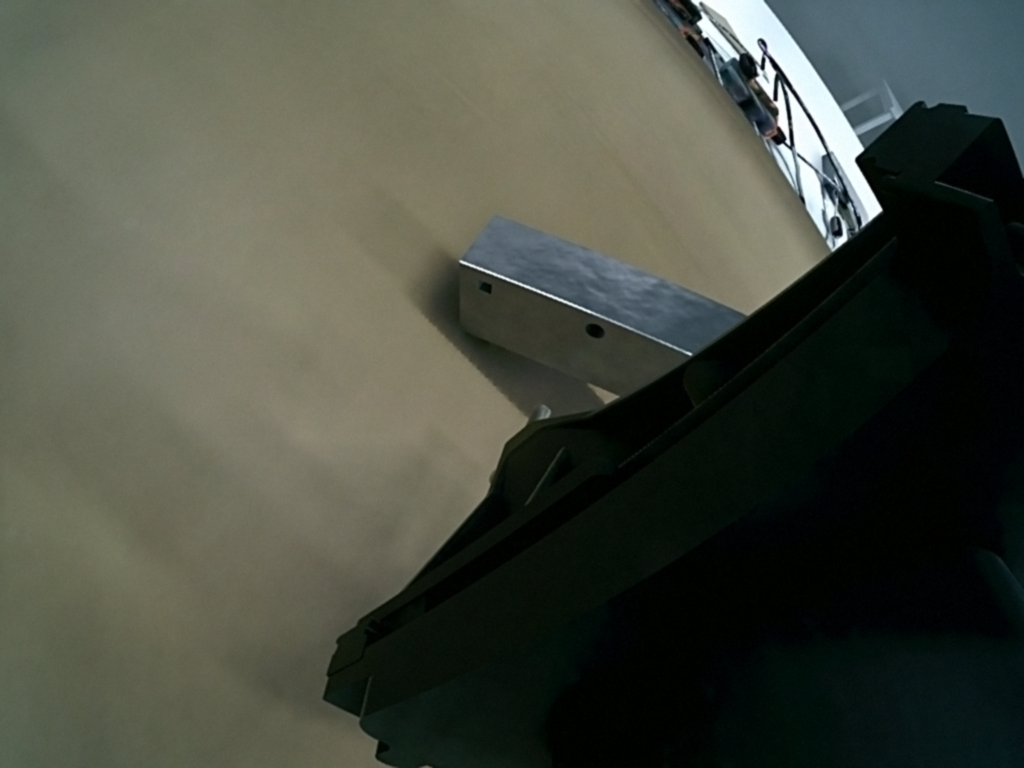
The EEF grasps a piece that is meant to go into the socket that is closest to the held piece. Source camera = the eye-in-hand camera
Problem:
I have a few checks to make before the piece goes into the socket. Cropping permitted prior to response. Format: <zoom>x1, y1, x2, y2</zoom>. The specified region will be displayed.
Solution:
<zoom>470, 290, 620, 440</zoom>
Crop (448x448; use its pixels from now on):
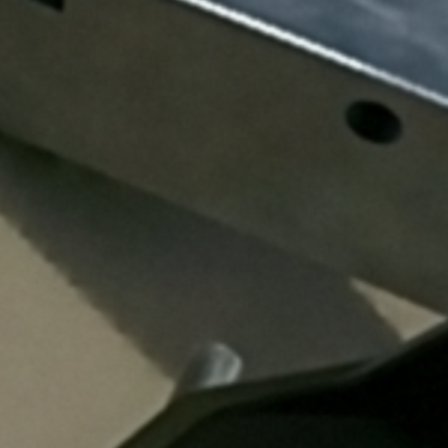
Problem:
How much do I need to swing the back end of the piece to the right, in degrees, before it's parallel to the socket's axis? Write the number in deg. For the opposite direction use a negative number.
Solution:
1
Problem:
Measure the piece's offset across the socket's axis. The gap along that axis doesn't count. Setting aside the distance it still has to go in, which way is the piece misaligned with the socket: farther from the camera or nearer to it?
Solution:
Farther
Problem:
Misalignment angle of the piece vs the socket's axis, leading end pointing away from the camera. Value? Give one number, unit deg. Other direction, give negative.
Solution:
1
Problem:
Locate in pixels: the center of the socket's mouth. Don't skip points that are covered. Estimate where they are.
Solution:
[373, 122]
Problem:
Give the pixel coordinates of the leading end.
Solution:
[221, 355]
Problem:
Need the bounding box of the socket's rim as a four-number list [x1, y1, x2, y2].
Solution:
[344, 100, 403, 144]
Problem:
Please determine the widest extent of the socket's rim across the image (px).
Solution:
63
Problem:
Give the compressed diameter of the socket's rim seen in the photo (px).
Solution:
39
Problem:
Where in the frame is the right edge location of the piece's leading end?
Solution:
[244, 366]
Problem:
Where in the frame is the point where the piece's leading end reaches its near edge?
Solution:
[226, 343]
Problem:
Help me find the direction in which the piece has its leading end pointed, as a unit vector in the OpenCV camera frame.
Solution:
[0.43, -0.75, 0.50]
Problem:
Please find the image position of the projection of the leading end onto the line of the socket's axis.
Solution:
[267, 353]
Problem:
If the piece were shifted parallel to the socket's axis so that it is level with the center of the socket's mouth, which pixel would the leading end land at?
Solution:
[329, 128]
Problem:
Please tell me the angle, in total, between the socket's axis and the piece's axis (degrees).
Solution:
1
